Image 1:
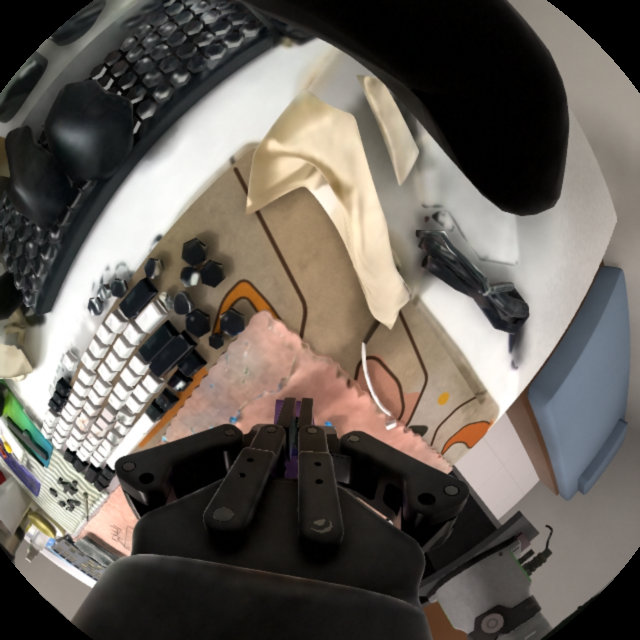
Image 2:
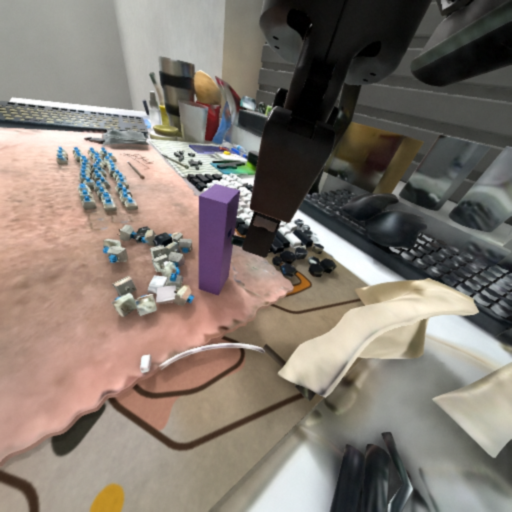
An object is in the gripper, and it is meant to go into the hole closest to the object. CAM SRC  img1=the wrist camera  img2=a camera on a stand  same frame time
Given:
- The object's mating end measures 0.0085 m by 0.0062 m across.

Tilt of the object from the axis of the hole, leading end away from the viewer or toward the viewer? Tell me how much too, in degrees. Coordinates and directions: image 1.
toward, 3 degrees
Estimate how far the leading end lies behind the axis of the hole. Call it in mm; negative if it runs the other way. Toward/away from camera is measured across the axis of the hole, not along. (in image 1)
+5
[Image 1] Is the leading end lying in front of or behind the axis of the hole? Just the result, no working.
behind
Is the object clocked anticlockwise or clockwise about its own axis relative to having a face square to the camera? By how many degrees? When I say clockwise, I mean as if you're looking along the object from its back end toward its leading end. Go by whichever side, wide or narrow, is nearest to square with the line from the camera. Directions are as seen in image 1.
Unclear from this view: probably between 21 degrees clockwise and 7 degrees anticlockwise. A closer look or another angle would help.
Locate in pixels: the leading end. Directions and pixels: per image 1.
(298, 446)
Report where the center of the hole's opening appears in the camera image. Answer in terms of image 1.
(298, 452)
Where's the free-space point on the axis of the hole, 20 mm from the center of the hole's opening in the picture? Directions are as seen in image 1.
(300, 427)
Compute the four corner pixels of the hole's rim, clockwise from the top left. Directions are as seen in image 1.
(290, 448), (305, 448), (306, 456), (290, 455)
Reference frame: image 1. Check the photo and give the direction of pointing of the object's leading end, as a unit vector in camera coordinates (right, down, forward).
[-0.08, 0.98, 0.17]
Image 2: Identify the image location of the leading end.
(230, 238)
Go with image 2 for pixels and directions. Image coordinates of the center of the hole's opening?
(229, 233)
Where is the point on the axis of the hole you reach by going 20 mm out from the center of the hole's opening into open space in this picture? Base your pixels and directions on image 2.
(251, 240)
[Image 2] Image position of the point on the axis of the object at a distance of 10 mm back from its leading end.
(241, 241)
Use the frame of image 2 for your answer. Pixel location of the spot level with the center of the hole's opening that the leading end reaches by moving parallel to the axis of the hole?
(229, 237)
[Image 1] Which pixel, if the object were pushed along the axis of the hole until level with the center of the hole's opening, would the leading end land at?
(298, 447)
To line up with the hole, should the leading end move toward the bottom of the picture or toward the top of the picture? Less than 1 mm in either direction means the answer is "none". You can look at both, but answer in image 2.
up
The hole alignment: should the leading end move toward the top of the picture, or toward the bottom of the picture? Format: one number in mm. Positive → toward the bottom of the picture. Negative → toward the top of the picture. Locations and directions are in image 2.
-4
